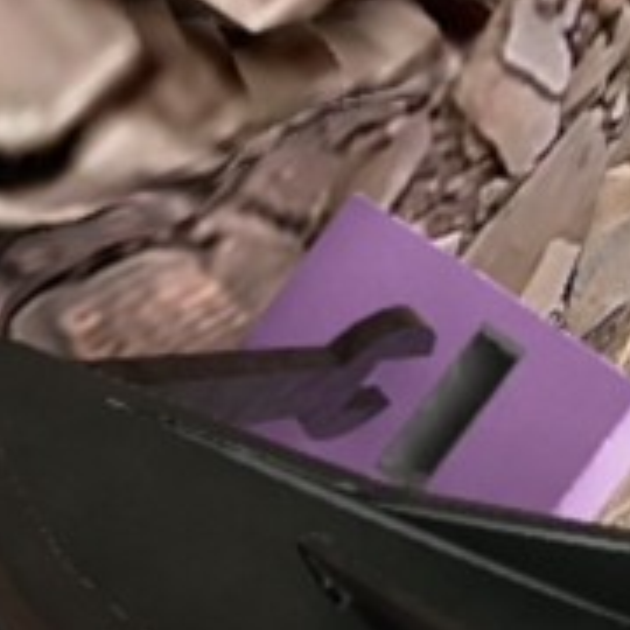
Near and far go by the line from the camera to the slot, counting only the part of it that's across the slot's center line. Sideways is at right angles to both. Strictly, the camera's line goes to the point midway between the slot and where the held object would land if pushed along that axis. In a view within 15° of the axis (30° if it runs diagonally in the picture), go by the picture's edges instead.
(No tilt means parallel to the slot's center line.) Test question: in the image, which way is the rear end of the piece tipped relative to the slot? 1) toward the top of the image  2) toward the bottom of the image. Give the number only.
2
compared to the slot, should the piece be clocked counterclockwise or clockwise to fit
counterclockwise
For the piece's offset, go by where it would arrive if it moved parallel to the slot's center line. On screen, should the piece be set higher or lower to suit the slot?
lower
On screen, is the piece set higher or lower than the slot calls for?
higher
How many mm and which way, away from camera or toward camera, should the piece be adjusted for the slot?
4 mm toward the camera.
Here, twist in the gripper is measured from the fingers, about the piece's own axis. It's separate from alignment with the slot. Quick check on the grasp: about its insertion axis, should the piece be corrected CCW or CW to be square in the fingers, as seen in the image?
CCW
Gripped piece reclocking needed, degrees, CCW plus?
+4.9°
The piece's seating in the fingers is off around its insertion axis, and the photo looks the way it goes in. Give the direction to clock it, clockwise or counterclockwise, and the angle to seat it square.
counterclockwise, 4.9°
